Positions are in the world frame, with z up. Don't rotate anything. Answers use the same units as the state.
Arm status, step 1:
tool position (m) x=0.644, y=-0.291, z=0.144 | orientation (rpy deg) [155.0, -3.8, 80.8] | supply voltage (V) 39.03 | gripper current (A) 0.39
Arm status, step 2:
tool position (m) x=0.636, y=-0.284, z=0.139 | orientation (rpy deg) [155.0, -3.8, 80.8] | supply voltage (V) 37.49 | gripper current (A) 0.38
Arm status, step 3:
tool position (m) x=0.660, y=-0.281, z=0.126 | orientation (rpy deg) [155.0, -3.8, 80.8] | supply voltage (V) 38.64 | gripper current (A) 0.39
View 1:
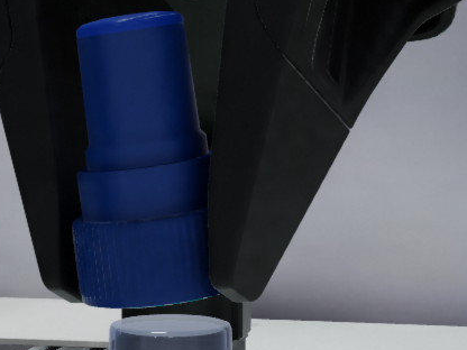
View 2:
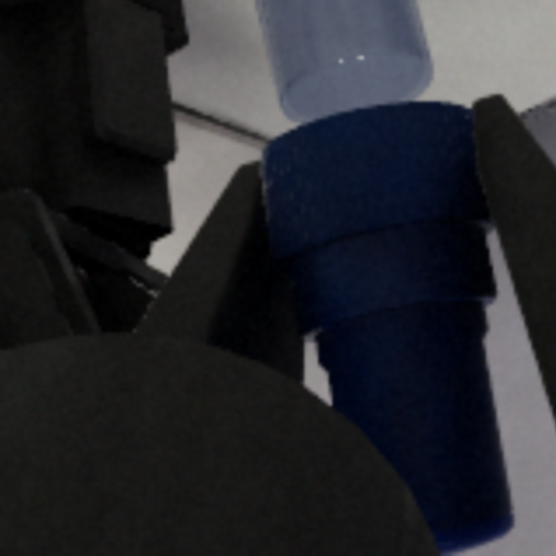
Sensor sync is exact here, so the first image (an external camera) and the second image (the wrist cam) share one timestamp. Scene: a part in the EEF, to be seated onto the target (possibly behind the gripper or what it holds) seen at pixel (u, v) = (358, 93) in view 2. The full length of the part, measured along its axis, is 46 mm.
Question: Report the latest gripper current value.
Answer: 0.39 A
